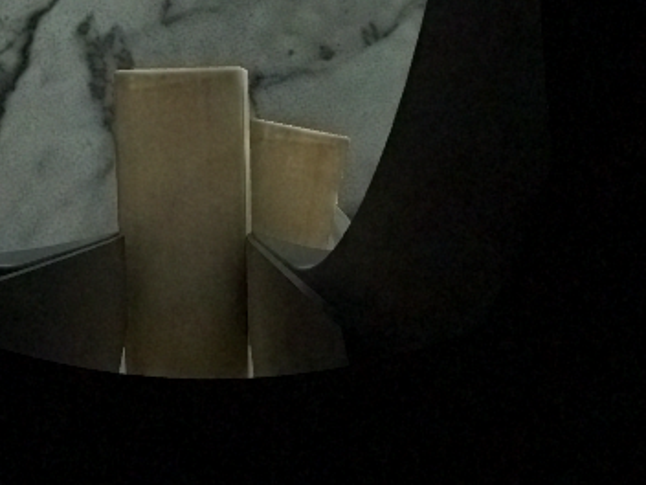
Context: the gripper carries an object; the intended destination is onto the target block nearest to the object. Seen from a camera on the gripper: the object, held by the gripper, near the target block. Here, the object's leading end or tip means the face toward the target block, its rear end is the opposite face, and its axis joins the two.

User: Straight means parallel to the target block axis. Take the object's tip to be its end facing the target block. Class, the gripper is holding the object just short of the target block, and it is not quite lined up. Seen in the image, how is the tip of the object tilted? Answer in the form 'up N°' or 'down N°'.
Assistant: up 10.0°
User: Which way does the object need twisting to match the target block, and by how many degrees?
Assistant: Clockwise, 13.3°
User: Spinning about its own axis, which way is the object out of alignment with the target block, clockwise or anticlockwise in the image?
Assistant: It's out anticlockwise.
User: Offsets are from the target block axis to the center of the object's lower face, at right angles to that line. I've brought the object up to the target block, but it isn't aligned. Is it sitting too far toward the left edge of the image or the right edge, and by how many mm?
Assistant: The left edge, 14 mm
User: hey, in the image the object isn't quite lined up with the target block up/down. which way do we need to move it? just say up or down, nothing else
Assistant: down
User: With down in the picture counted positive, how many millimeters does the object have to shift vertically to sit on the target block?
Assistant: 9 mm
